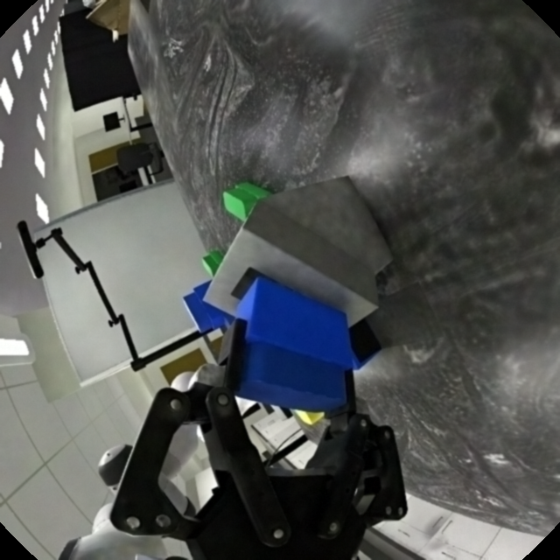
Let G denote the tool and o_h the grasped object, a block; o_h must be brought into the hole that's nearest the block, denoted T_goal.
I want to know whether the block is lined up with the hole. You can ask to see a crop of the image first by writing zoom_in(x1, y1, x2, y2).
zoom_in(190, 220, 410, 440)
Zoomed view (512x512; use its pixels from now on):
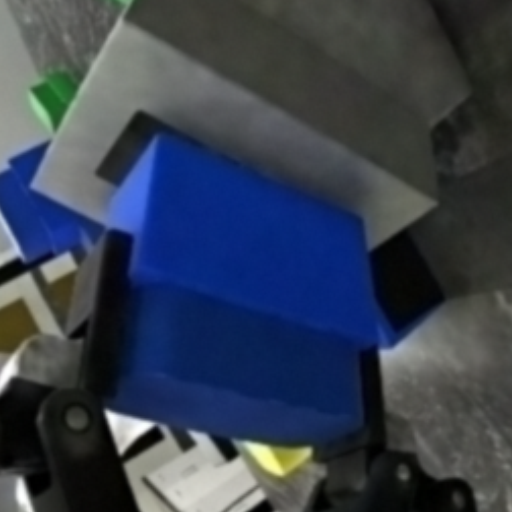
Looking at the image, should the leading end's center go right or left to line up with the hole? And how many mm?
Left, 7.5 mm
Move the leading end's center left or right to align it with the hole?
Left
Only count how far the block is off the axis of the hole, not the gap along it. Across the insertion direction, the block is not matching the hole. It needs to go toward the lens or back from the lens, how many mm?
Back from the lens, 4.1 mm.
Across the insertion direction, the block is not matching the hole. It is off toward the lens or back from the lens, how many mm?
Toward the lens, 4.1 mm.
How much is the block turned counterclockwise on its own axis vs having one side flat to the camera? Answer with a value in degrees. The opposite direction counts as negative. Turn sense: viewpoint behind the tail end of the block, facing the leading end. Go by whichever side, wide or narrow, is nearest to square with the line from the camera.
-31
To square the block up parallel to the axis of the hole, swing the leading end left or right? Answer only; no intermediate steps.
Right
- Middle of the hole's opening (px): (214, 195)
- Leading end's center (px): (239, 210)
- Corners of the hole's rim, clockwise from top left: (138, 108), (338, 216), (274, 264), (93, 174)
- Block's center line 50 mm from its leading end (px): (234, 383)
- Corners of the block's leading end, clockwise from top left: (159, 130), (365, 217), (299, 270), (109, 201)
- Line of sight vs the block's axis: 51 degrees
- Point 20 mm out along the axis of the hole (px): (201, 253)
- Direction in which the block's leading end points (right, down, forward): [0.05, -0.70, 0.71]
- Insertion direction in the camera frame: [0.17, -0.69, 0.70]
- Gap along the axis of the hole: 6.8 mm
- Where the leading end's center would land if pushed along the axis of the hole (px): (242, 191)
